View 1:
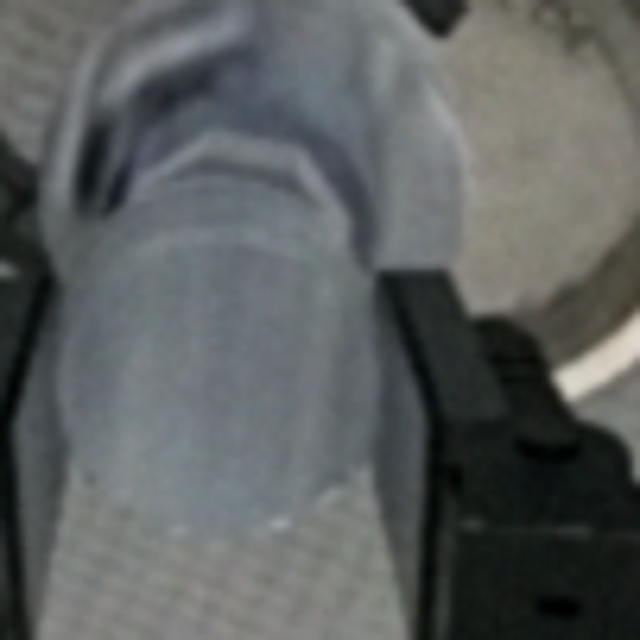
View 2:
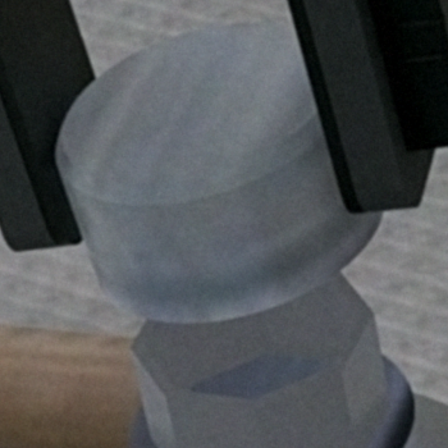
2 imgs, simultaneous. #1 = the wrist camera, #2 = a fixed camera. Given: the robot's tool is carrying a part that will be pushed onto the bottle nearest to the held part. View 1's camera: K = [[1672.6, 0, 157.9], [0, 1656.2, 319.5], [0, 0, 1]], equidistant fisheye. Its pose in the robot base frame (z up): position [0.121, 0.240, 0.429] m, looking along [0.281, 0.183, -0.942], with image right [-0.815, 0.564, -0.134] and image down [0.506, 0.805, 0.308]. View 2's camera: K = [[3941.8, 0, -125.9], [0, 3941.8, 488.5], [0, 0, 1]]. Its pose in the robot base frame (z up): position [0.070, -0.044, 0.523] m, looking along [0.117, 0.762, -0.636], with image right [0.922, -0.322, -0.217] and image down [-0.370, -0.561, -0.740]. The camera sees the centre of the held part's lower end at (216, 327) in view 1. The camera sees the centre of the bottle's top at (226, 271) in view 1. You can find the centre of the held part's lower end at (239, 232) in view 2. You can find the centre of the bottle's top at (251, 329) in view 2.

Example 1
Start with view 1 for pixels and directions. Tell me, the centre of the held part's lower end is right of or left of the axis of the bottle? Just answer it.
Right
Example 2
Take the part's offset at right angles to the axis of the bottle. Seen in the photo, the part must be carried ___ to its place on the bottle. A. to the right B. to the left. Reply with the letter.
B
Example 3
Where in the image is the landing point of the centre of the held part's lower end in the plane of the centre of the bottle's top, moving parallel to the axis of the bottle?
(227, 294)
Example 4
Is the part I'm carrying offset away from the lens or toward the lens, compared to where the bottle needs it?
It's offset away from the lens.
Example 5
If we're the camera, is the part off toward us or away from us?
away from us
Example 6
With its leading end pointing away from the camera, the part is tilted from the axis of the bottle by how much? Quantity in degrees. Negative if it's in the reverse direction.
-1
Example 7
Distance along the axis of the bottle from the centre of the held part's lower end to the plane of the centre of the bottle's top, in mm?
11.2 mm
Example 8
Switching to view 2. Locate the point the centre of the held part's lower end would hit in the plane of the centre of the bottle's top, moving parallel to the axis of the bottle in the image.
(255, 314)
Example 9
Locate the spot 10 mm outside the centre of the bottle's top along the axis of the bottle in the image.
(236, 256)
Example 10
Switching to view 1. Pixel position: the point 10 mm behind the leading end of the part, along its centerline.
(218, 365)
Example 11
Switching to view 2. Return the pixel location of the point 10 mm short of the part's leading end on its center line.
(214, 154)
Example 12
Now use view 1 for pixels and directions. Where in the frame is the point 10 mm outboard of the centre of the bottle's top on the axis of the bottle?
(217, 299)
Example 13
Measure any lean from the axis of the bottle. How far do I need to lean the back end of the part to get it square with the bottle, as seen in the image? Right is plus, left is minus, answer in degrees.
-7°
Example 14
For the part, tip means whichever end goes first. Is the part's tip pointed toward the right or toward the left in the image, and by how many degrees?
Toward the left, 7°
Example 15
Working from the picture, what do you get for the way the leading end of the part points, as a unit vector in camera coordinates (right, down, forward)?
[0.02, -0.36, 0.93]
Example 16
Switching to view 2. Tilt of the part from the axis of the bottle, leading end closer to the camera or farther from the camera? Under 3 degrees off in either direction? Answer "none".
Closer
